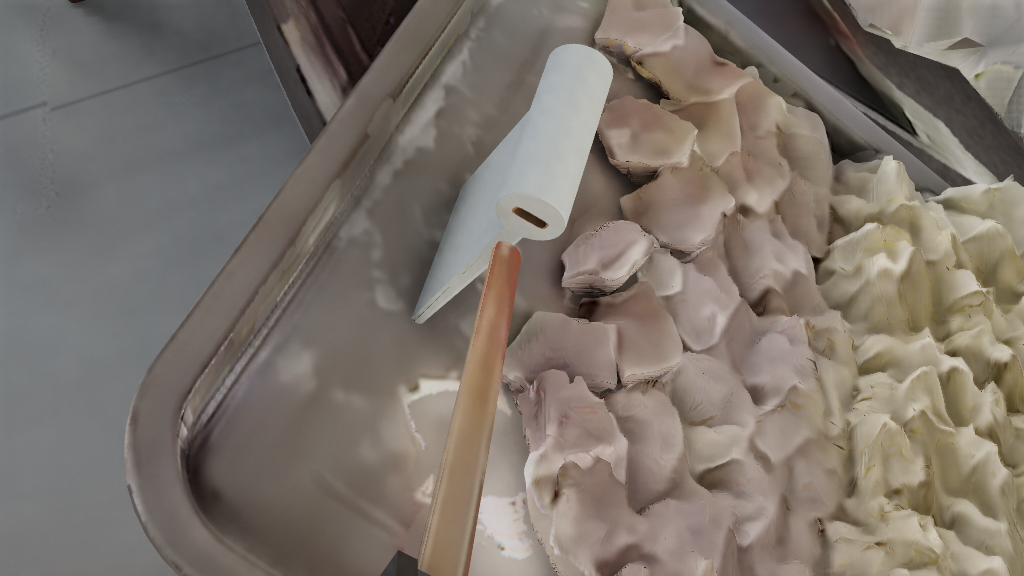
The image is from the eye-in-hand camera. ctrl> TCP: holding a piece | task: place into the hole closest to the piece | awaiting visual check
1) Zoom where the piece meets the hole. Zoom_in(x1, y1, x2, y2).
zoom_in(420, 170, 590, 340)
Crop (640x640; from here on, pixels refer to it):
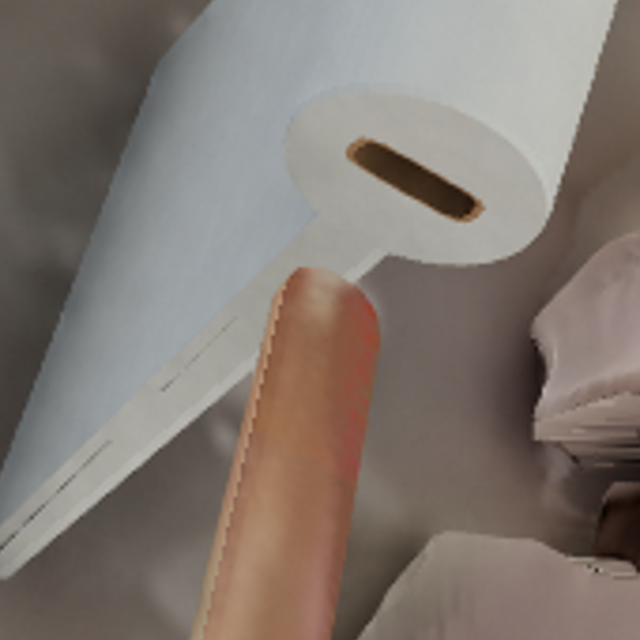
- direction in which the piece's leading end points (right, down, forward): [0.12, -0.61, 0.78]
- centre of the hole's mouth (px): [414, 180]
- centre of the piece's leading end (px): [333, 289]
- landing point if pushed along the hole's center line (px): [366, 193]
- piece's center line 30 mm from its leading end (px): [267, 611]

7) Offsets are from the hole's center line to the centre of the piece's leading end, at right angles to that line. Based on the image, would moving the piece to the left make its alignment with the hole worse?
Yes

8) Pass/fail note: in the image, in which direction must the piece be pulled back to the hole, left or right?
Right

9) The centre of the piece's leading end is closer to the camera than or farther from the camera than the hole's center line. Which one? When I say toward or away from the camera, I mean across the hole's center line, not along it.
farther

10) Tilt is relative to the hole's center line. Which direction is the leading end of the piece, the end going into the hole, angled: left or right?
left

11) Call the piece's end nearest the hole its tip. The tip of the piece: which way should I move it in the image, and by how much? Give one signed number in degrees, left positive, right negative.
-5°

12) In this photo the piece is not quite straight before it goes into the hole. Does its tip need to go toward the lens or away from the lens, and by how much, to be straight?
Toward the lens, 20°

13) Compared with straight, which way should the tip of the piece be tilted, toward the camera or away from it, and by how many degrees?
Toward the camera, 20°
